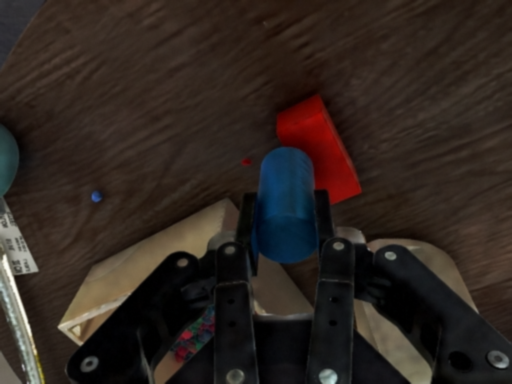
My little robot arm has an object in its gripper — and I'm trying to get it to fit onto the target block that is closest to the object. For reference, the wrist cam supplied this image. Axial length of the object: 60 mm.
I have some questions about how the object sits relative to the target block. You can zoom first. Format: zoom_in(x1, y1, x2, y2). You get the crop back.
zoom_in(60, 50, 350, 340)
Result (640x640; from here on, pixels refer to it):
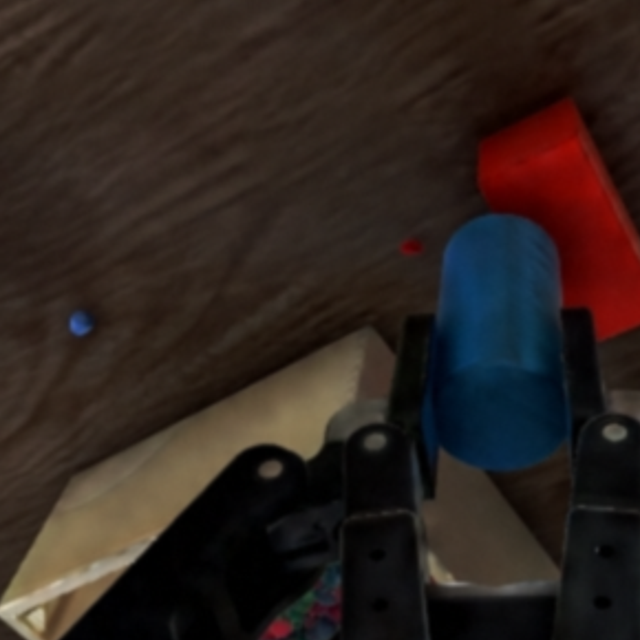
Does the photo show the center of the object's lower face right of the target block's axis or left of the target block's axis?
left
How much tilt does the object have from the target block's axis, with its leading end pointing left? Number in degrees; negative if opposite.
0
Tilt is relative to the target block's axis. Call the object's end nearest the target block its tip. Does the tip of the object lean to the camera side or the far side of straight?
It leans to the camera side, by 3°.
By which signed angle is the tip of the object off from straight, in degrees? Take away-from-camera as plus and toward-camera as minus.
-3°
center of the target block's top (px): (574, 252)
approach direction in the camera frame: [0.07, -0.53, 0.84]
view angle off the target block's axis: 29°
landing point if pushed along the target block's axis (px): (501, 250)
